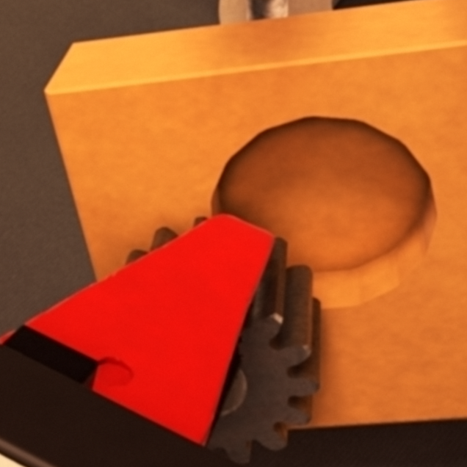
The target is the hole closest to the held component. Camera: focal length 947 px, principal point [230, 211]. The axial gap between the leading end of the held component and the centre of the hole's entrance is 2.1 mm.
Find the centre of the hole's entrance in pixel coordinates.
[322, 218]
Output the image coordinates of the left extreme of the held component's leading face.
[116, 293]
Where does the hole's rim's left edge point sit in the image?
[210, 209]
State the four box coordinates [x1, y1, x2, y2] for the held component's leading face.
[116, 214, 319, 379]
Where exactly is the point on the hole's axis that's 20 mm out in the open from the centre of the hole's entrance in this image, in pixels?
[322, 276]
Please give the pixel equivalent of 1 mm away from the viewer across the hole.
4.4
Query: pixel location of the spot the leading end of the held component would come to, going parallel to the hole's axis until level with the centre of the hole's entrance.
[219, 296]
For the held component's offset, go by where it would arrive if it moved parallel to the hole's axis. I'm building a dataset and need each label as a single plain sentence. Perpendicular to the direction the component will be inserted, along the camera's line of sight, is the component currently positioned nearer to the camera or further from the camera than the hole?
It is positioned further from the camera.
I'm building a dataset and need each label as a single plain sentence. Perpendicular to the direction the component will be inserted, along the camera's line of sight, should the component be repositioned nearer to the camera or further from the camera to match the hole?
It should be repositioned nearer to the camera.
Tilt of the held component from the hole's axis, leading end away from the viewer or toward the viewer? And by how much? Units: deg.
0°
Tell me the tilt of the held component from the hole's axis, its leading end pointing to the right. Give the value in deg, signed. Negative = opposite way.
1
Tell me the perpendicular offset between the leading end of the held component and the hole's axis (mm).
28
